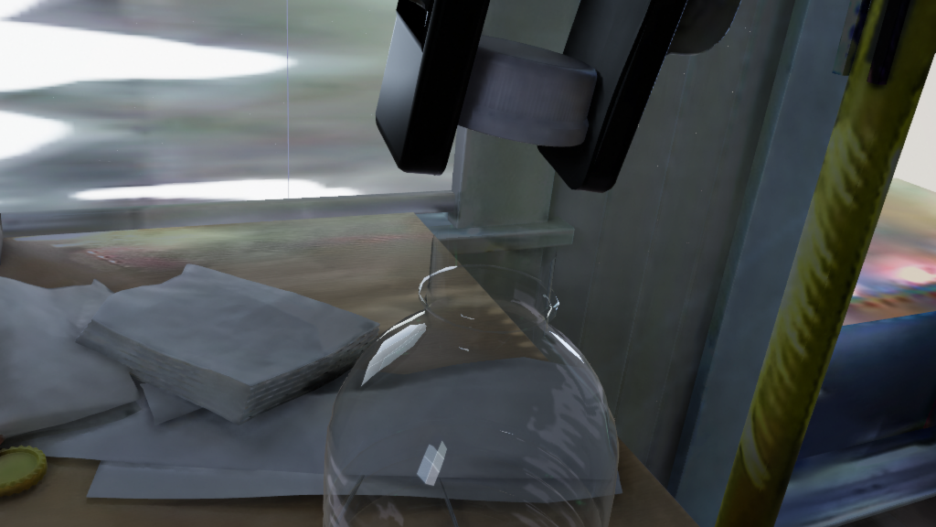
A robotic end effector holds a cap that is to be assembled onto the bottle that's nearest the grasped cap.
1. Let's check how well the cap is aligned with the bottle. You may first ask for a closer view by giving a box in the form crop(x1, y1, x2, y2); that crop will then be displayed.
crop(280, 30, 720, 470)
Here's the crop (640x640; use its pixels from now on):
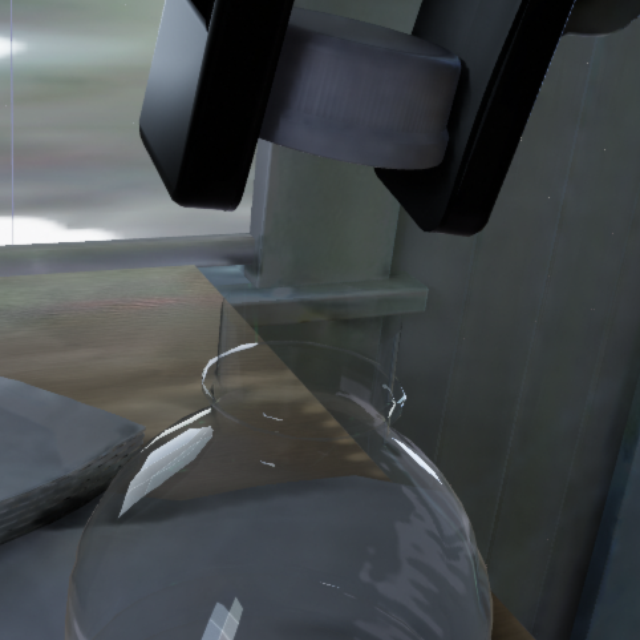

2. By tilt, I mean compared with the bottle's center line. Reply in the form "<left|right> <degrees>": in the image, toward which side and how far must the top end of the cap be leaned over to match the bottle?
left 7

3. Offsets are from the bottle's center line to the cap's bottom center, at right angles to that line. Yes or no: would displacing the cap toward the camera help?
No

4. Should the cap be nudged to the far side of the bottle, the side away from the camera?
Yes

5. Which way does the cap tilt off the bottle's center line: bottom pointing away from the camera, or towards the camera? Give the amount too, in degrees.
Towards, 2°

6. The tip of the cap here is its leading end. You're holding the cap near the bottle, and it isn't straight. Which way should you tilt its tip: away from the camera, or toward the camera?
away
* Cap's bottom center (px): (326, 131)
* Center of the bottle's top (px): (305, 379)
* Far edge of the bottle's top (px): (309, 336)
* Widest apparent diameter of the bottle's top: 205 px
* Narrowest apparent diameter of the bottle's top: 91 px
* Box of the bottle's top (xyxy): [202, 335, 406, 429]
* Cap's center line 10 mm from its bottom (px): (346, 47)
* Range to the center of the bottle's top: 14.4 cm
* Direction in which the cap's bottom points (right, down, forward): [-0.21, 0.90, 0.38]

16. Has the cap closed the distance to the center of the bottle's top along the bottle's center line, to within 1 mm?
No
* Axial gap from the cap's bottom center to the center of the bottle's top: 33.9 mm
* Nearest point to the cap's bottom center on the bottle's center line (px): (333, 128)
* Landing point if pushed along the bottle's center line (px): (298, 385)
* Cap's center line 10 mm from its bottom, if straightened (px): (336, 46)
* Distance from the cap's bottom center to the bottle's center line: 2.1 mm
